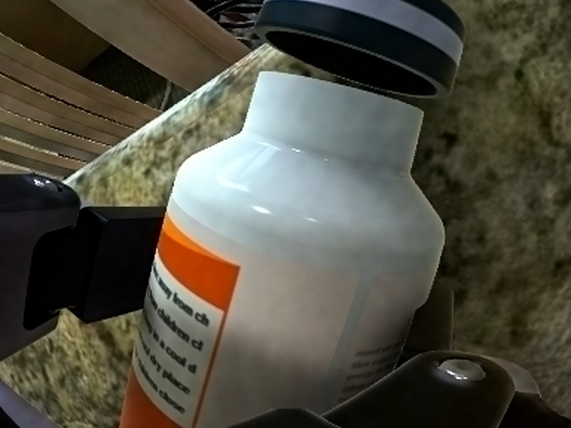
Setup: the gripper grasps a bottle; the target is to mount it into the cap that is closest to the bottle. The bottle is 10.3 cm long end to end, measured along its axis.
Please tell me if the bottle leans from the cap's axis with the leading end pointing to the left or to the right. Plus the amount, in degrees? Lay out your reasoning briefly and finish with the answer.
Leading end at (340, 95)
50 mm back along its center line: (273, 334)
If it were straight, that would be at (251, 325)
The difference has a component of 22.8 px to the right
At about 5.19 px/mm, that's 22.8 / 5.19 = 4.4 mm
Its back end leans asin(4.4 / 50) = 5° that way, so its leading end points to the left
So: 5° left

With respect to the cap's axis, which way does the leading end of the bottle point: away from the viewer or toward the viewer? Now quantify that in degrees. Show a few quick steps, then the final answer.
If it were straight, the bottle would be seen about 85° from end-on
It's seen about 84° from end-on
Its back end leans 85 - 84 = 1° toward the viewer, so its leading end points away from the viewer
So: 1° away
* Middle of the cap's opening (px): (350, 67)
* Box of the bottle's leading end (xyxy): [259, 71, 423, 115]
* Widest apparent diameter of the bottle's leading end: 169 px
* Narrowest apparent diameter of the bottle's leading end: 18 px
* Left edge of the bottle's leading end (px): (260, 74)
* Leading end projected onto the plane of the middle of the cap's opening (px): (351, 66)
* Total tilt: 5°
